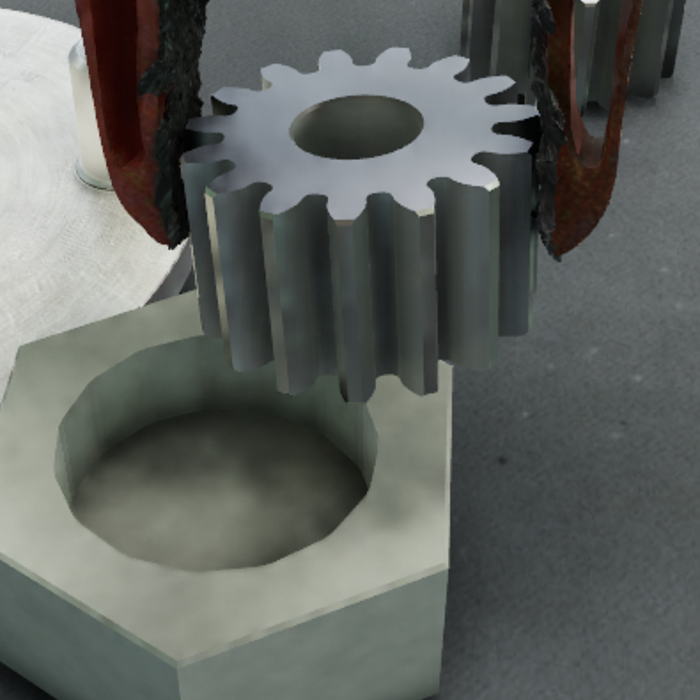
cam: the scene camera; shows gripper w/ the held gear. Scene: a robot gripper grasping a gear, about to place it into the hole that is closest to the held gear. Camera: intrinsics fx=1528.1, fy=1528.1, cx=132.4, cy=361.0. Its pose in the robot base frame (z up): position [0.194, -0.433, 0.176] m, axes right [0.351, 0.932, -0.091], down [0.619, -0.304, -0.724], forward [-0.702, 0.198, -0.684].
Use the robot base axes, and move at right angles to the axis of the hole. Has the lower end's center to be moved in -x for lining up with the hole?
yes
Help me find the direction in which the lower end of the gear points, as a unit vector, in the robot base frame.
[0.13, 0.00, -0.99]
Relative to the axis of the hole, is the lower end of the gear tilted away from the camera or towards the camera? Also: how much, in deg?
towards, 7°
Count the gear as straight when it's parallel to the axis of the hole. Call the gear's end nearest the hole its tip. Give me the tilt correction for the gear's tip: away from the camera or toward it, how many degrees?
Away from the camera, 7°
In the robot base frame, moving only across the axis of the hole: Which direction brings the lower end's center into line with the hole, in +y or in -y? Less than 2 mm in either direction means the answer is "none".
-y
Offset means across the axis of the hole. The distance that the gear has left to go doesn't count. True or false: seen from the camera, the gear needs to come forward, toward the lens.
True
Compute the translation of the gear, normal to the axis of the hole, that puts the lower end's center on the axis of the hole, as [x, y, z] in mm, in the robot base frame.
[-1.6, -21.4, 0.0]
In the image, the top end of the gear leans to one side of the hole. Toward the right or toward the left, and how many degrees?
Toward the left, 3°
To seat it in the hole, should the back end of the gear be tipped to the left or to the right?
right
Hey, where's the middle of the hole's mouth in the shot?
(214, 444)
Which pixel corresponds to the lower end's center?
(365, 301)
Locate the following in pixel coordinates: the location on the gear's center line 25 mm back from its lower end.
(356, 128)
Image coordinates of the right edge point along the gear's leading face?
(535, 289)
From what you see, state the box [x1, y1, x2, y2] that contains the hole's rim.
[54, 335, 376, 570]
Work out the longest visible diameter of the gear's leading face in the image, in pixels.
334 px
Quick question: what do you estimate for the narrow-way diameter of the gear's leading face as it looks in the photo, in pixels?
189 px
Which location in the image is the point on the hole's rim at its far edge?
(216, 334)
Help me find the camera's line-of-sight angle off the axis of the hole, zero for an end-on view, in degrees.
43°
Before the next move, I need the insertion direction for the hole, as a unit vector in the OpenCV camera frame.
[0.09, 0.72, 0.68]
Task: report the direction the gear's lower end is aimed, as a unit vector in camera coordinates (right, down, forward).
[0.13, 0.80, 0.59]
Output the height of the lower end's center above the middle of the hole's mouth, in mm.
18.3 mm
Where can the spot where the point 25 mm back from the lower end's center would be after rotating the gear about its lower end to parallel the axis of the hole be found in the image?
(368, 141)
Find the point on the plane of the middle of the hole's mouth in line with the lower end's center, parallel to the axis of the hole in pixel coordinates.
(363, 402)
